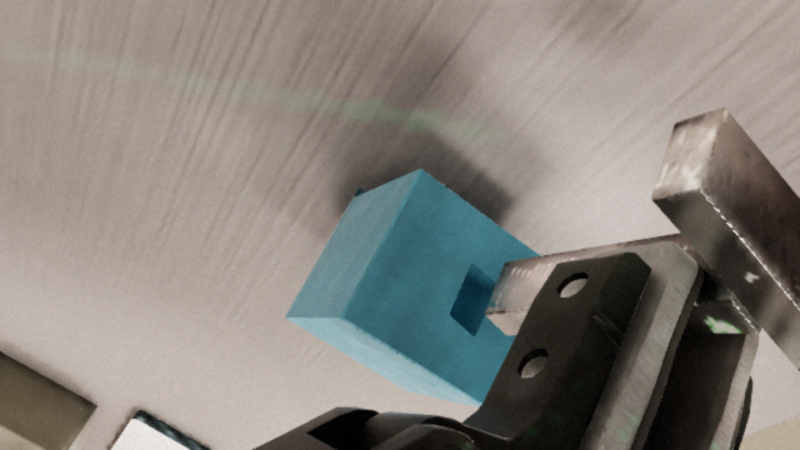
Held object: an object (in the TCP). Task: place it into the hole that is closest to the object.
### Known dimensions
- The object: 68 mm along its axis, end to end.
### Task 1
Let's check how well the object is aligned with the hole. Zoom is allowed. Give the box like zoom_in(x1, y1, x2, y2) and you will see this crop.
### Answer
zoom_in(380, 220, 600, 440)
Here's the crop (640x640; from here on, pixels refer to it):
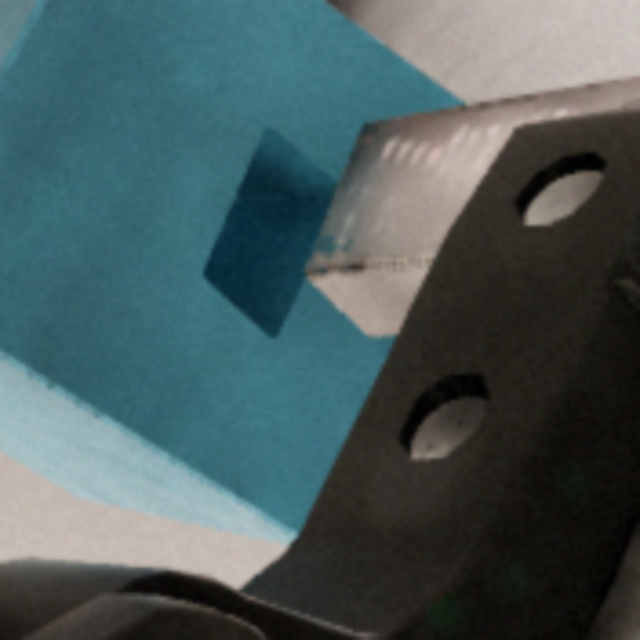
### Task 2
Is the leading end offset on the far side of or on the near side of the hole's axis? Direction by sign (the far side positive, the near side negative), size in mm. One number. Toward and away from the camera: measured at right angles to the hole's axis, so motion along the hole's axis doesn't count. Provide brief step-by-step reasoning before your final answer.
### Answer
Leading end at (364, 229), hole at (271, 231)
Gap along the axis ≈ 21.6 mm
Pushed straight in, it lands at (221, 235)
Its miss has a component of 50.4 px to the near side
Scale that way ≈ 9.97 px/mm
Offset = 50.4 / 9.97 = 5.1 mm
Answer: -5.1
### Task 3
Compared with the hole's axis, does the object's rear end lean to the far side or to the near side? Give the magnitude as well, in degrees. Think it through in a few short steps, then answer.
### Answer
If it were straight, the object would be seen about 34° from end-on
It's seen about 39° from end-on
Its rear end leans 39 - 34 = 5° to the far side, so its leading end points to the near side
Answer: 5° to the far side
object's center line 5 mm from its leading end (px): (406, 226)
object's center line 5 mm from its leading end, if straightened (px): (402, 227)
